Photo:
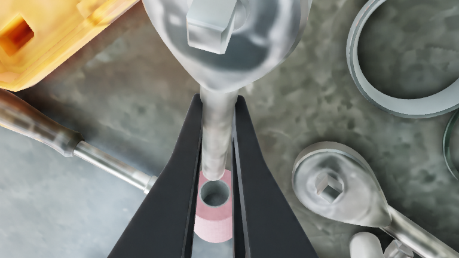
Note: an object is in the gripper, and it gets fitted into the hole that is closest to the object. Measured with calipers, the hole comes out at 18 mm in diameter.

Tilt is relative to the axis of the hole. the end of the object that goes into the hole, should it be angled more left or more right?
right

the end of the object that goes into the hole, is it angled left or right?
left

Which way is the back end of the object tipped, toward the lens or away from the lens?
Toward the lens

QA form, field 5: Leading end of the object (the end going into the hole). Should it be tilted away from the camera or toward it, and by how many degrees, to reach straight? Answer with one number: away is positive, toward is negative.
-10°
